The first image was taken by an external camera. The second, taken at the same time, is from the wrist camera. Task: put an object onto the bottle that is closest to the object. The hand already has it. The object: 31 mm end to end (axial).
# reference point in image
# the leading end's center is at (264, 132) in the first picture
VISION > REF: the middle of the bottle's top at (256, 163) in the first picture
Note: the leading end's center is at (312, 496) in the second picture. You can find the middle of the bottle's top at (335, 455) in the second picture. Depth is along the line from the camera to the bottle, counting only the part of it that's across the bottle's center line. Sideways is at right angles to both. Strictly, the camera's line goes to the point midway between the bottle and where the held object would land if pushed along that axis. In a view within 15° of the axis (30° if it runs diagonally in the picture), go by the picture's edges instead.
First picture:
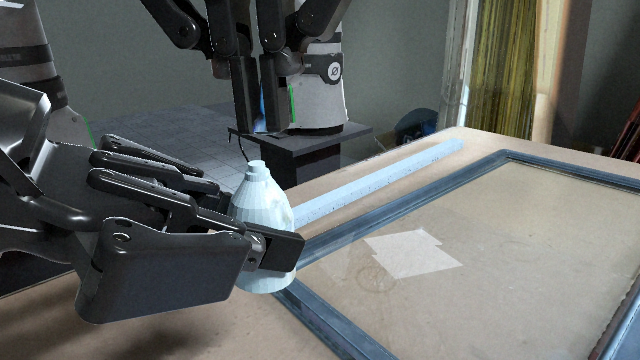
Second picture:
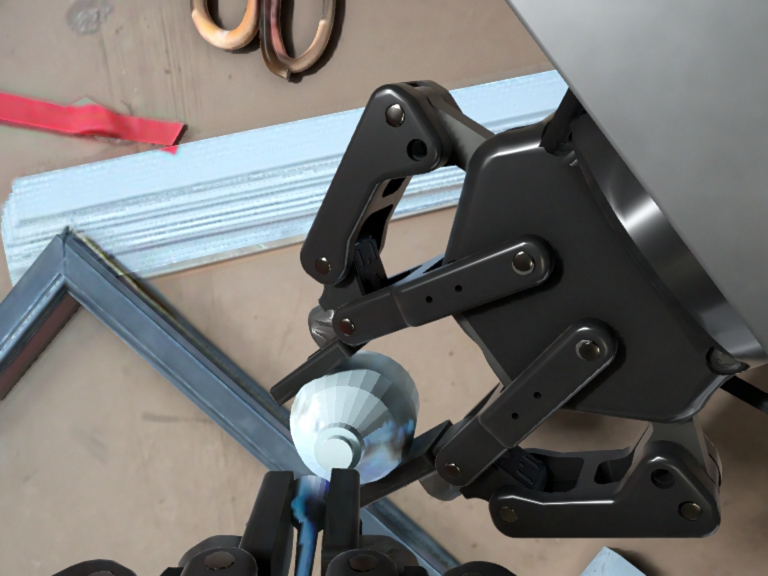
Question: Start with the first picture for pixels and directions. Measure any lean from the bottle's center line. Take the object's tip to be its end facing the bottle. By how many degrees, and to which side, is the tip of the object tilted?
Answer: 5° to the left

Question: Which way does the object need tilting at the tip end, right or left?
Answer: Right

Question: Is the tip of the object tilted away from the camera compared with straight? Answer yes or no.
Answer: no

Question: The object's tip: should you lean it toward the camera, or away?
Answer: away

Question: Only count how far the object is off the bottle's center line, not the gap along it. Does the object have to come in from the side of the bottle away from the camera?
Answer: Yes
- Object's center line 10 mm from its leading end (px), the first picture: (264, 113)
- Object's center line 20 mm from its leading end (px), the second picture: (302, 563)
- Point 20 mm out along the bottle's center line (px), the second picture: (324, 479)
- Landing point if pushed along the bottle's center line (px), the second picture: (321, 476)
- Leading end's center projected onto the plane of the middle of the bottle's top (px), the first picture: (266, 159)

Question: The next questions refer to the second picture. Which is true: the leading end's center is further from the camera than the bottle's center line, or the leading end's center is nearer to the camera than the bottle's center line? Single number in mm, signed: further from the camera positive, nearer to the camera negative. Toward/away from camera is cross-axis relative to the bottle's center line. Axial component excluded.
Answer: +6.7

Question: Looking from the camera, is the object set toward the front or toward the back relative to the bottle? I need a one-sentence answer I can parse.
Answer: It is set toward the back.

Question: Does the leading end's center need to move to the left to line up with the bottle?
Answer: No

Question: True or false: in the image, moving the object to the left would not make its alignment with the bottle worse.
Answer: False
